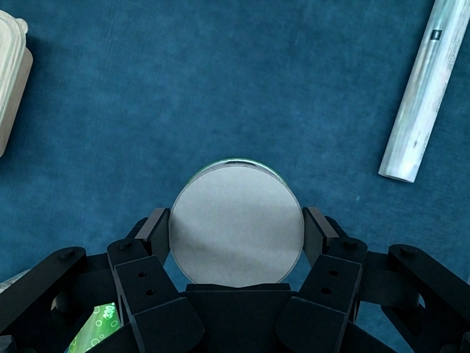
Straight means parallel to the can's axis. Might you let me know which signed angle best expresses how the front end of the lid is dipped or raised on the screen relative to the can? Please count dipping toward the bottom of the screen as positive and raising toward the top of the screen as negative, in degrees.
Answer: -4°

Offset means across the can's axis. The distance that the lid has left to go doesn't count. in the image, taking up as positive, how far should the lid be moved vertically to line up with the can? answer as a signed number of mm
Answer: +3.7 mm

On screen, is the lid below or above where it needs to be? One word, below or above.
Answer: below

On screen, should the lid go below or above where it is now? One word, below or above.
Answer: above
